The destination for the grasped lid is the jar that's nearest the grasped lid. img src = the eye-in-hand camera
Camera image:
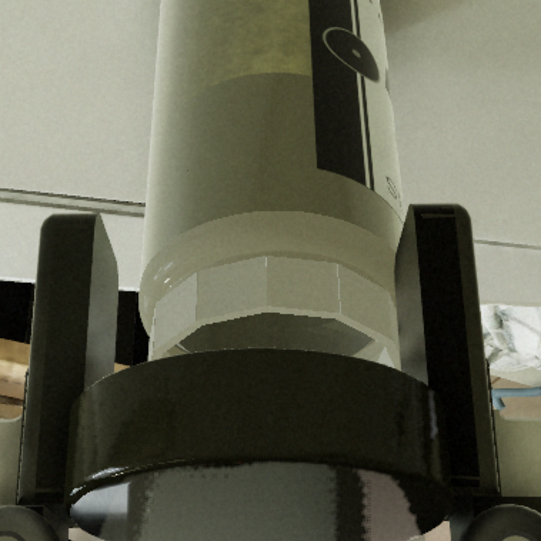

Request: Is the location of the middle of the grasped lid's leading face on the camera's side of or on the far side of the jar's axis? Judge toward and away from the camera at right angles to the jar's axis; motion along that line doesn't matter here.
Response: camera's side

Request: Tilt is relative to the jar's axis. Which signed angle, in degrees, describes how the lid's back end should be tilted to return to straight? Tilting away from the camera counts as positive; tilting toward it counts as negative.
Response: -9°

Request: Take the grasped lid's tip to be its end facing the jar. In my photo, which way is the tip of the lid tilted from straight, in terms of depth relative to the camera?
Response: Toward the camera

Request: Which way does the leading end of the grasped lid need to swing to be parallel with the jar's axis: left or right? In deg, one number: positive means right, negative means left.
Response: 0
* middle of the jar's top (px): (275, 382)
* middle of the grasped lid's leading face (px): (256, 423)
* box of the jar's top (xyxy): [147, 307, 406, 442]
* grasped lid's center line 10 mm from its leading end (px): (257, 504)
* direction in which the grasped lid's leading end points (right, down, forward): [0.00, -0.90, 0.43]
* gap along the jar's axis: 19.1 mm
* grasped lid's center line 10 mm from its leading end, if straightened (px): (256, 499)
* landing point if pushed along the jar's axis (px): (255, 295)
